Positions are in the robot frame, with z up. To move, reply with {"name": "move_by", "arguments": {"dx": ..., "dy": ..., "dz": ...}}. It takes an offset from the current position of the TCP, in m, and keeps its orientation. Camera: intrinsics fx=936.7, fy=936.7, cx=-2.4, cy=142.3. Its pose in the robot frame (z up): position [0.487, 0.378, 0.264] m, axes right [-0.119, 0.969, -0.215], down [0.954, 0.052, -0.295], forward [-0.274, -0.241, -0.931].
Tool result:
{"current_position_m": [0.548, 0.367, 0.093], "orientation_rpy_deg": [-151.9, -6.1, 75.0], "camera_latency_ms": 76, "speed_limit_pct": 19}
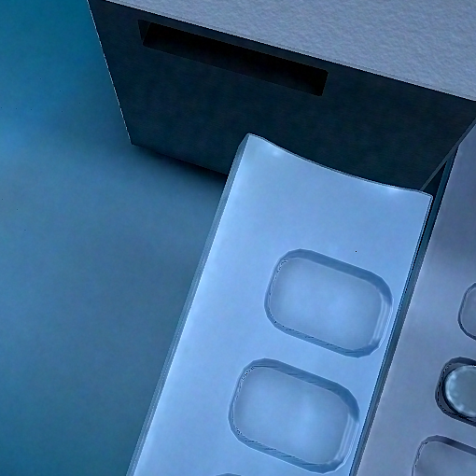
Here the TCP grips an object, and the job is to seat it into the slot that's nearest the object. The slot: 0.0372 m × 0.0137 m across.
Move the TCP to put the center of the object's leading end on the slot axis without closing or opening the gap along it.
{"name": "move_by", "arguments": {"dx": -0.007, "dy": -0.024, "dz": -0.003}}
